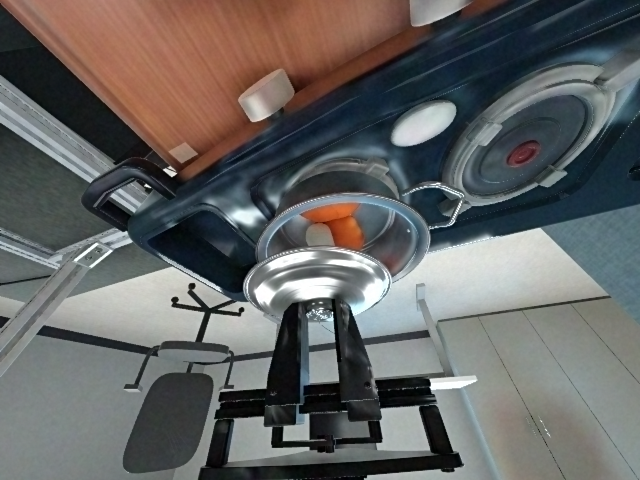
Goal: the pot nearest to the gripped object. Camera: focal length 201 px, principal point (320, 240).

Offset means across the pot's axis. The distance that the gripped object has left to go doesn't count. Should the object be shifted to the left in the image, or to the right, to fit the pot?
It should be shifted to the right.
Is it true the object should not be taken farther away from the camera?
Yes
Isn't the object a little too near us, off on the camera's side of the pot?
No
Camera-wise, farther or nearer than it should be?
Farther
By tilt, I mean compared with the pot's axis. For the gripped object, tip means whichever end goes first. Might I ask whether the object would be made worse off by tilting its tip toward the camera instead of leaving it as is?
No
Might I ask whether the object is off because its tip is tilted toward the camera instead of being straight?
No
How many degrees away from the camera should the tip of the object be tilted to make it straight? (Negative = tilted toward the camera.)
-3°
